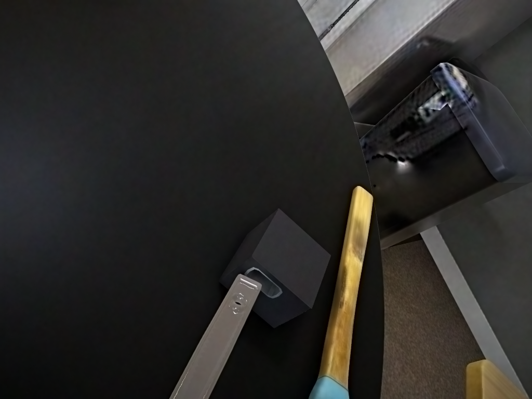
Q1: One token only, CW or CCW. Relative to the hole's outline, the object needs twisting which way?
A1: CW
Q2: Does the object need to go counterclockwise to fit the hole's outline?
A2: No
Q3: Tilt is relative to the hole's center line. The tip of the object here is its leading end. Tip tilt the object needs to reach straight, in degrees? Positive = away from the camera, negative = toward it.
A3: -7°
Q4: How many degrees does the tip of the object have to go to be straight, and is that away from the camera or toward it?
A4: 7°, toward the camera
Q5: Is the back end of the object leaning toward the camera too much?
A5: Yes
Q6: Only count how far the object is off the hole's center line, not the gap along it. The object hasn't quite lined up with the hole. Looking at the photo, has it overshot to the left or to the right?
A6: It has overshot to the left.
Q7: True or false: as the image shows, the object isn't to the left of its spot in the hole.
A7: False
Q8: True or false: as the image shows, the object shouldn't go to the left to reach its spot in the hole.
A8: True
